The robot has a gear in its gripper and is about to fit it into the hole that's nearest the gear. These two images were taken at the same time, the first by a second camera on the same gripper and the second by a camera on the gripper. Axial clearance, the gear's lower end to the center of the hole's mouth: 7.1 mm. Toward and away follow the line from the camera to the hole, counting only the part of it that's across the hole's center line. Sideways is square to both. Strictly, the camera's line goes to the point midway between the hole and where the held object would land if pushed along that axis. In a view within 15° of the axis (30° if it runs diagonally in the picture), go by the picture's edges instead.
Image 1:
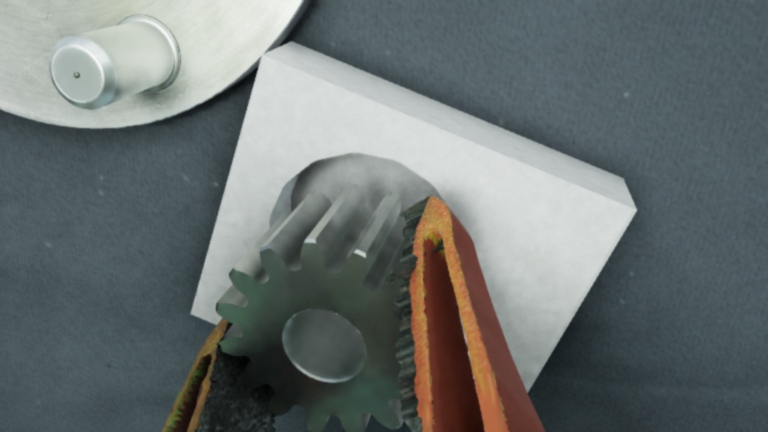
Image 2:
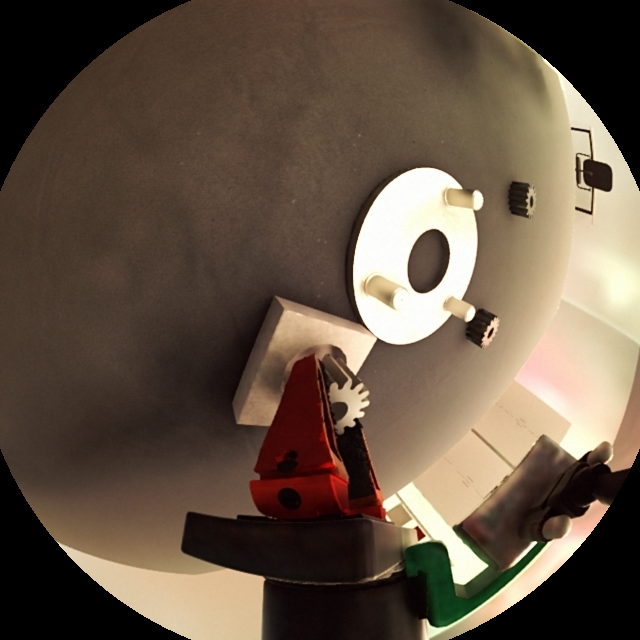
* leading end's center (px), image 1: (362, 276)
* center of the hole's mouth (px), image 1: (362, 247)
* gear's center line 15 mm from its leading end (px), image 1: (341, 314)
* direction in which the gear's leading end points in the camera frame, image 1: [0.24, -0.41, 0.88]
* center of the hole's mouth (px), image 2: (316, 374)
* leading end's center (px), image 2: (315, 384)
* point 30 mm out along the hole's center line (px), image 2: (339, 408)
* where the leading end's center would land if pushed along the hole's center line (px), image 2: (310, 377)
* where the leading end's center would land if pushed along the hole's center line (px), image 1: (369, 261)
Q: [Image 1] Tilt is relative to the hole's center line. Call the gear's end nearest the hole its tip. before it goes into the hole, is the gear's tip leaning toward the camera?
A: yes
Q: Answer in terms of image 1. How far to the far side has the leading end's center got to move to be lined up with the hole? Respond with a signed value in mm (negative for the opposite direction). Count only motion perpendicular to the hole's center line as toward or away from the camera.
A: -2.4
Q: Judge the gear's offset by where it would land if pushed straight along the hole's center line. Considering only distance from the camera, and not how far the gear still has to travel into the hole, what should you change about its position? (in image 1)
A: Move it closer to the camera
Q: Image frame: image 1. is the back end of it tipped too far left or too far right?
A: left
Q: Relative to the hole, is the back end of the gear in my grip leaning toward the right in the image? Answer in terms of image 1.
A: No
